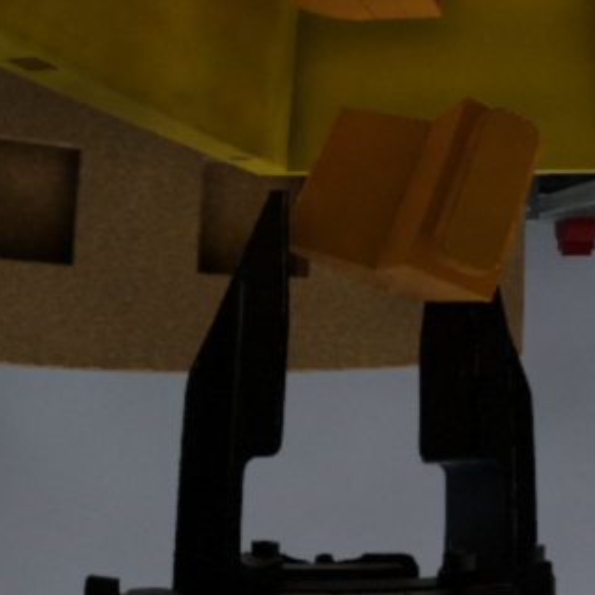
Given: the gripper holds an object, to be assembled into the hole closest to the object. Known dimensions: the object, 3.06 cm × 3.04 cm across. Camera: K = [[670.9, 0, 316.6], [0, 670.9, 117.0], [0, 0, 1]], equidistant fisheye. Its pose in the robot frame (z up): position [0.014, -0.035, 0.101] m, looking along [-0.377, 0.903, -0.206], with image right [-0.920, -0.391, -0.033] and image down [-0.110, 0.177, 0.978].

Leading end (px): (368, 210)
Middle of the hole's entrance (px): (256, 218)
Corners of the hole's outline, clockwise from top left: (203, 155), (312, 166), (308, 278), (196, 274)
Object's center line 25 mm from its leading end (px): (401, 193)
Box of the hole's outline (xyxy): [196, 155, 312, 278]
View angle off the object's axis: 16°
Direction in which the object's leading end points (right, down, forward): [-0.16, 0.25, 0.95]
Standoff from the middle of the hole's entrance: 0.0698 m
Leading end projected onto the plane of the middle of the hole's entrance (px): (265, 221)
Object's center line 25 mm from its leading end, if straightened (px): (430, 202)

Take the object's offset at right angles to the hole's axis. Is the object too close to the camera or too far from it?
Too far

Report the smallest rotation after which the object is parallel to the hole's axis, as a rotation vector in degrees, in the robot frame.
[-3, 0, -14]

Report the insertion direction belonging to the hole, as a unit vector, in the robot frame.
[0.00, 1.00, 0.00]

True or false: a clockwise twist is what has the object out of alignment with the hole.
True

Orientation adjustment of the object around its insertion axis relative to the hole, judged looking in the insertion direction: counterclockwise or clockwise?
counterclockwise

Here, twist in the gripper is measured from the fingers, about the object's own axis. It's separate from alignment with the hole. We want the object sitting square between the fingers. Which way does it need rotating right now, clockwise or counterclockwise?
It needs rotating counterclockwise, by 18°.

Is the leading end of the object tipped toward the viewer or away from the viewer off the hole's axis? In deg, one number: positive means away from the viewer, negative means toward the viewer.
+13

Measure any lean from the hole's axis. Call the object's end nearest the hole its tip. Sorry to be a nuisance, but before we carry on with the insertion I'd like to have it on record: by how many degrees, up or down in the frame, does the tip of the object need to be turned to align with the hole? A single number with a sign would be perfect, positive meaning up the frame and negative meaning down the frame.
+5°

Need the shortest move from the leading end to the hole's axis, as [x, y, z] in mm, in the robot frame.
[2.9, 0.0, -0.7]

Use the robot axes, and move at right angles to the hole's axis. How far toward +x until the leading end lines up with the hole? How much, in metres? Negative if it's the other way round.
+0.0029
